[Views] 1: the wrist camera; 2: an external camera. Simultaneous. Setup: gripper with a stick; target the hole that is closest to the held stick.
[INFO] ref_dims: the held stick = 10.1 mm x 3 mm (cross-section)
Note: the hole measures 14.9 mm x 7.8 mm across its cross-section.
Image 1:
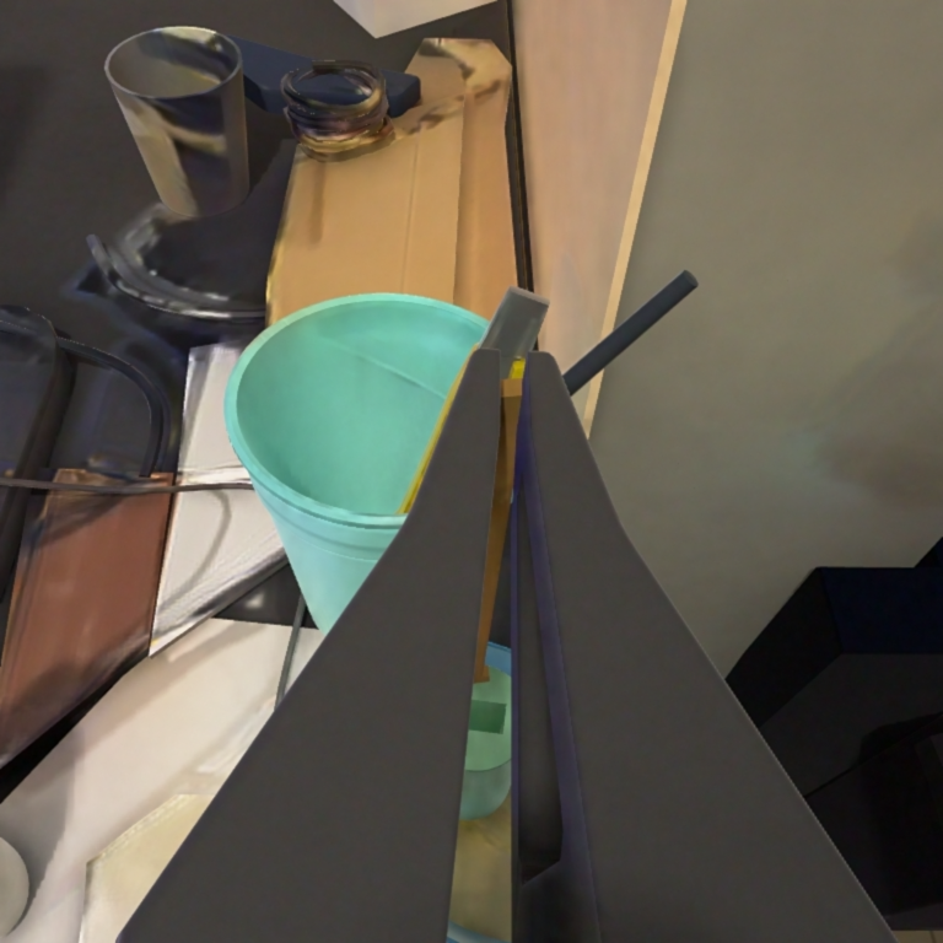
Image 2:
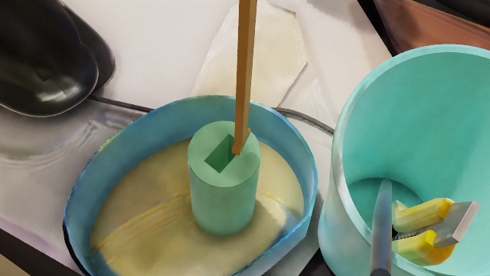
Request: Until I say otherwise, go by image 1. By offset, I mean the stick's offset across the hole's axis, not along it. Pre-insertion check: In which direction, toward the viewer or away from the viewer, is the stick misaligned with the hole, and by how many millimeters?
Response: Away from the viewer, 5.2 mm
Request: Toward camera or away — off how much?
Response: 5.2 mm away from the camera.
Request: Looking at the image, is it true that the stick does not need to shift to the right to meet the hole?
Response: No
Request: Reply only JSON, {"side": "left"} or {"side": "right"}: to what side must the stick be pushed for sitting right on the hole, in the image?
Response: {"side": "right"}
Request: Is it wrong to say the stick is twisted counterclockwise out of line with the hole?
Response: No
